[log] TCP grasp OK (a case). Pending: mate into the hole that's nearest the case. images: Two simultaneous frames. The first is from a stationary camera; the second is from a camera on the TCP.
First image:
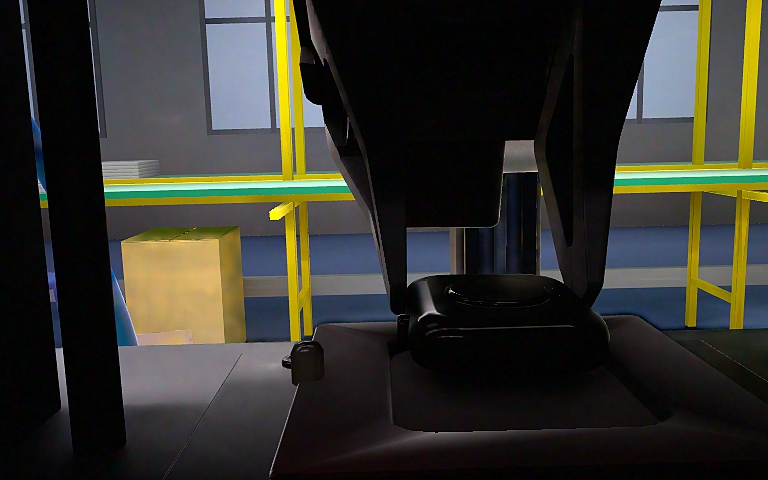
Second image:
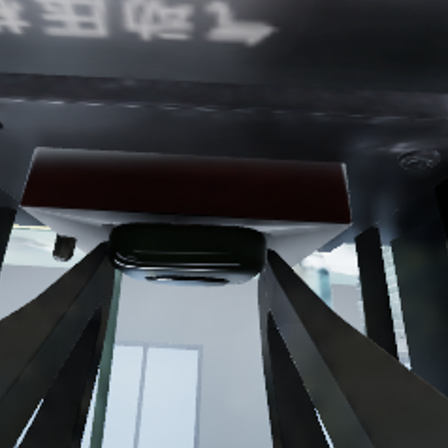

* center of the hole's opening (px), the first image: (506,371)
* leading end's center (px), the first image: (495,339)
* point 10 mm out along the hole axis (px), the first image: (506,321)
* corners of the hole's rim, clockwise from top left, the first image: (381,335), (588,329), (693,424), (384,433)
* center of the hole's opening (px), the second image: (187,245)
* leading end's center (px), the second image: (189,238)
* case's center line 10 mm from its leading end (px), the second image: (187,277)
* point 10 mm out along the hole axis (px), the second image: (185,279)
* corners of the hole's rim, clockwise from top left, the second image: (94,221), (277,231), (254,261), (124,254)
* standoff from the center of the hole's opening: 1 mm
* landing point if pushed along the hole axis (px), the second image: (189,233)
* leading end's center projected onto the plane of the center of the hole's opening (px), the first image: (495,344)
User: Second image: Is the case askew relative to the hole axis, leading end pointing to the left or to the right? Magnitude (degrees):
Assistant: 1° left
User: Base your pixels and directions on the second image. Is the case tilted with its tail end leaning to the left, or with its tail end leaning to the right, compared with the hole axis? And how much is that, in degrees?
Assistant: 1° right
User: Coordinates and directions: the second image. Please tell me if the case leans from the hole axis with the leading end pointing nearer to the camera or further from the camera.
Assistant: nearer
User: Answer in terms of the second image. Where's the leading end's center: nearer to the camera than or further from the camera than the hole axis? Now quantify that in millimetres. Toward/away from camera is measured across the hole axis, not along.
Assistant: 17 mm nearer
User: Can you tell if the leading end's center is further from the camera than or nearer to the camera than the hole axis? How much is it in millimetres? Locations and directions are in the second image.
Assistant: 17 mm nearer
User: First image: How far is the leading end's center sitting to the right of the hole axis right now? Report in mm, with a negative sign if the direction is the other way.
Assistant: -2
